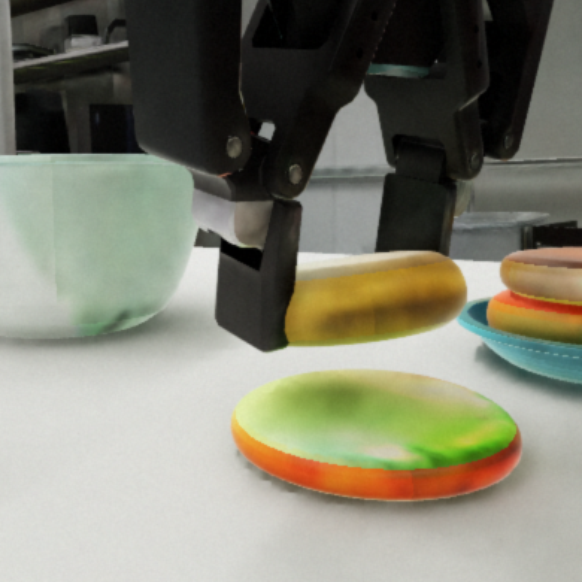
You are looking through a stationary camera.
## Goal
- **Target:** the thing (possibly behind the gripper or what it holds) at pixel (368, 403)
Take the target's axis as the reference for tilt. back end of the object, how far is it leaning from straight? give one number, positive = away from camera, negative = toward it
+5°
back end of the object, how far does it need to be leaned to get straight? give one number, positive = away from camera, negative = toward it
-5°
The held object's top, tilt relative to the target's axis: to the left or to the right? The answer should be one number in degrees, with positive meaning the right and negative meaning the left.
-7
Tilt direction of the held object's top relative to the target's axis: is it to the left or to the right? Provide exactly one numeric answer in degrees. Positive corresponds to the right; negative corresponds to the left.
-7
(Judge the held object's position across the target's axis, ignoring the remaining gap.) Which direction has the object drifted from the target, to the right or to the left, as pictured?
It has drifted to the left.
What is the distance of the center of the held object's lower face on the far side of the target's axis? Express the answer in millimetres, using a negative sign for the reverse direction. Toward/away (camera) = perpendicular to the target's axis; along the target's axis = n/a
2.5
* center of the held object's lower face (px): x=348, y=331
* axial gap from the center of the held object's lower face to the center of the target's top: 18.3 mm
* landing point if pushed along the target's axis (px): x=351, y=399
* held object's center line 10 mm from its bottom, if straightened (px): x=347, y=295
